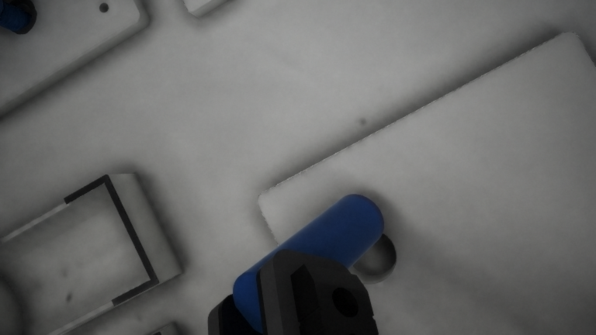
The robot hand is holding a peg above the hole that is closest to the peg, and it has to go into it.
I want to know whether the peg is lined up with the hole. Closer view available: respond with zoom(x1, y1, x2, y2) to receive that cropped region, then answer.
zoom(250, 80, 480, 310)
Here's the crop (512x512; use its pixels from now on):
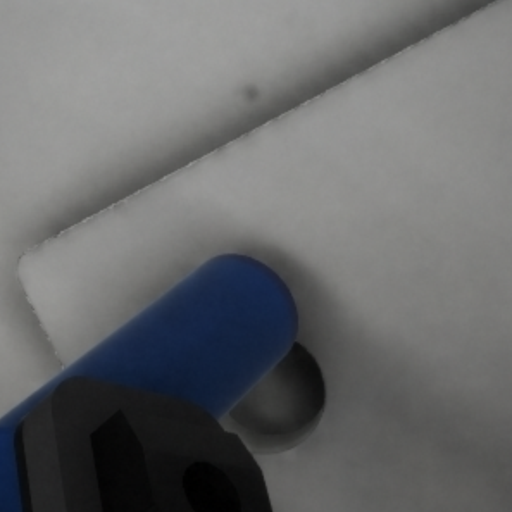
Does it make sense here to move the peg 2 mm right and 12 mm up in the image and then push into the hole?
No. That move goes the wrong way. Swing the peg's tail end 20° right and 18° up in the image, pivoting on its leading end. Move the peg 2 mm right and 12 mm down in the image. Then slide it straight in.
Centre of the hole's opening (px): [262, 392]
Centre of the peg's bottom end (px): [243, 309]
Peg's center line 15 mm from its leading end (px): [189, 356]
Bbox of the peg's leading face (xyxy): [189, 252, 300, 365]
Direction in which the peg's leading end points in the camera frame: [0.52, -0.31, 0.80]
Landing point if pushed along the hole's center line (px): [248, 304]
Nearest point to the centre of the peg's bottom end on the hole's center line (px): [256, 400]
